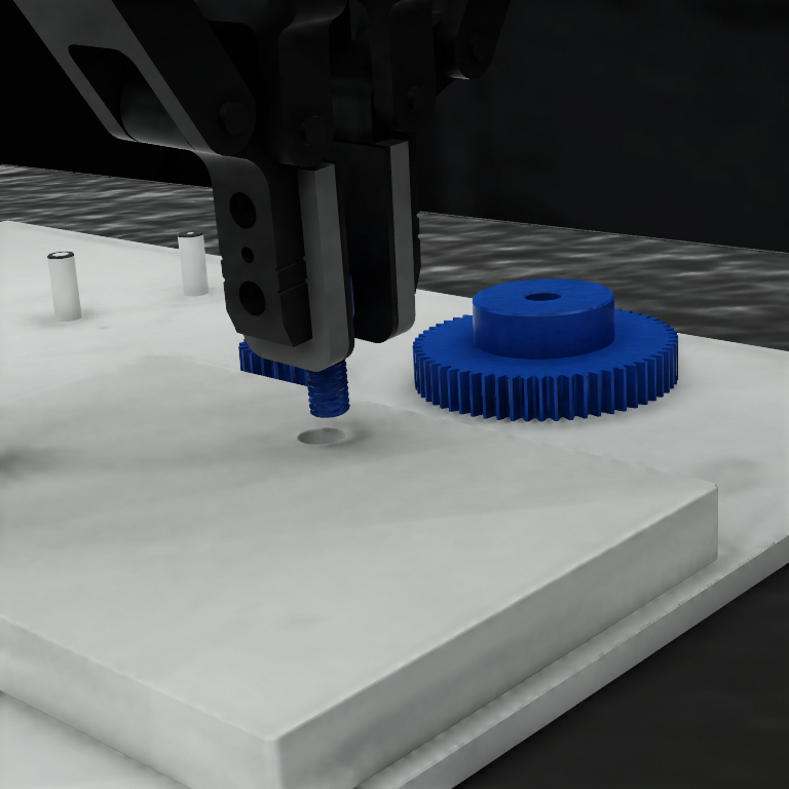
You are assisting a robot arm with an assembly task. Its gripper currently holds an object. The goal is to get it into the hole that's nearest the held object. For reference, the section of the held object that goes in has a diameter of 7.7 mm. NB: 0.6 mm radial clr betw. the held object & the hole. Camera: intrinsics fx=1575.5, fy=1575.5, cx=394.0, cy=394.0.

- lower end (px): (329, 409)
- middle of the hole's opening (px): (321, 435)
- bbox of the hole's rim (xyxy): [298, 427, 344, 443]
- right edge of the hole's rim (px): (345, 433)
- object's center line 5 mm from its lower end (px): (327, 385)
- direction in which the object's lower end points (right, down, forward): [0.06, 0.91, 0.40]
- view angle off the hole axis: 71°
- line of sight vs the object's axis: 66°
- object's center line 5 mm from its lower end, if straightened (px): (327, 384)
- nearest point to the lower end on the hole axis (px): (319, 413)
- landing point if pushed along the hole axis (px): (331, 430)

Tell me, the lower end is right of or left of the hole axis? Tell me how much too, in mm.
2 mm right

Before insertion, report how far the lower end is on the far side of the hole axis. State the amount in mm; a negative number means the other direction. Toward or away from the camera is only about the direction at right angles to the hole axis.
2

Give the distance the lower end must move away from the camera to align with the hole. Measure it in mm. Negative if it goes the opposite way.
-2

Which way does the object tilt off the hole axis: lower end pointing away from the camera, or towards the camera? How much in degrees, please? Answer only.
6° away
